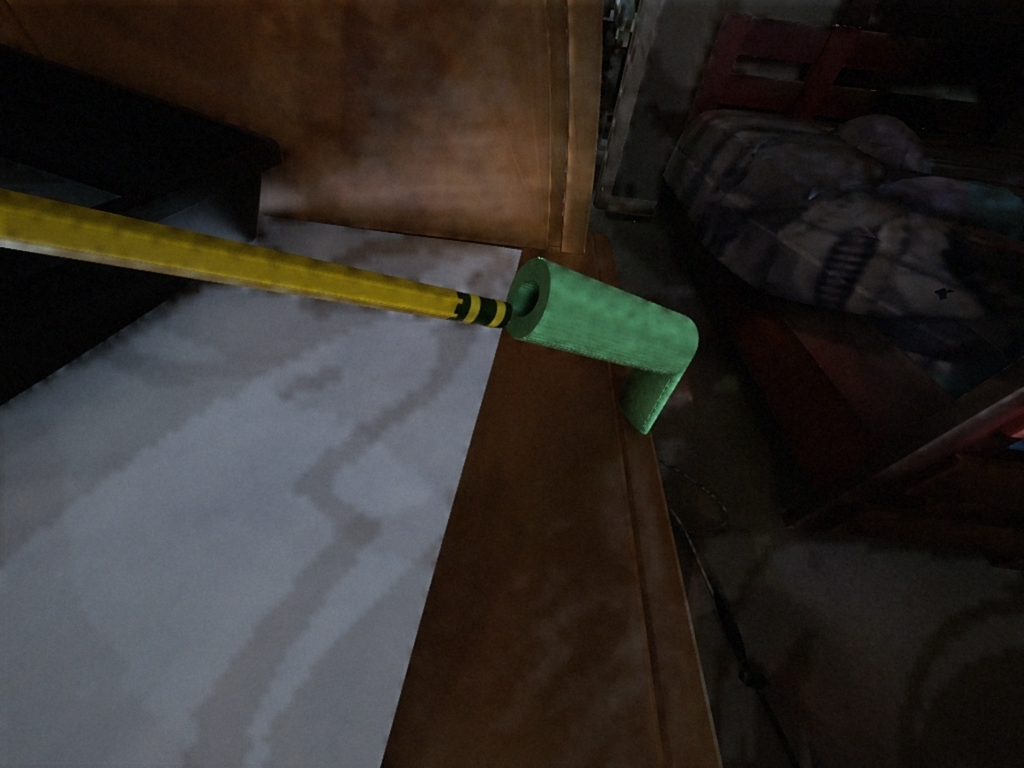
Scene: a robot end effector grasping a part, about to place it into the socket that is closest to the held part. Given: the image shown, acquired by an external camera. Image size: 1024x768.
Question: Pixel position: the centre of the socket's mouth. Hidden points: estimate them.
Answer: (525, 298)

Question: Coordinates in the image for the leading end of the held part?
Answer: (506, 315)

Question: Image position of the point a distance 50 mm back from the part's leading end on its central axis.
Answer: (235, 262)

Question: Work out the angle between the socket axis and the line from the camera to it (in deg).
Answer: 60°

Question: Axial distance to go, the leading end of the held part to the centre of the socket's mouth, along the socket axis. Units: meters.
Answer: 0.0021 m

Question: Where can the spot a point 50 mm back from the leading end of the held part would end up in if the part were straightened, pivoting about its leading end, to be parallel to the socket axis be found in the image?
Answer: (242, 241)

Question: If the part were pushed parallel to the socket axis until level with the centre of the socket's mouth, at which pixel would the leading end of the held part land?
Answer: (514, 317)

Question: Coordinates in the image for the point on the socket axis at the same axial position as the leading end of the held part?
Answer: (517, 296)

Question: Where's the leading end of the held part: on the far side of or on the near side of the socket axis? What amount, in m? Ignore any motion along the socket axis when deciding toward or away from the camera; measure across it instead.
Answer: Far side, 0.0025 m

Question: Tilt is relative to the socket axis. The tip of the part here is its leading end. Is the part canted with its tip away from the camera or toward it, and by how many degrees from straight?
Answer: Tip away from the camera, 7°

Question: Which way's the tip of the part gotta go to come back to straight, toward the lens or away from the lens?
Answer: Toward

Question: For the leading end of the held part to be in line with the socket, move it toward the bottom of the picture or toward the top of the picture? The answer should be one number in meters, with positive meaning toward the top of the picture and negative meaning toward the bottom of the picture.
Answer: 0.0048

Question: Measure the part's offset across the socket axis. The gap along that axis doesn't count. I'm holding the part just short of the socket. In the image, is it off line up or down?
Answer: down

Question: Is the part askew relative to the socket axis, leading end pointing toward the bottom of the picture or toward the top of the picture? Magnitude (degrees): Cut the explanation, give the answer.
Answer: Up, 4°

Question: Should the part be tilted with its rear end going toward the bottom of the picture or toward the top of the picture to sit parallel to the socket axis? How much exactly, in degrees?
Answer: Up, 4°
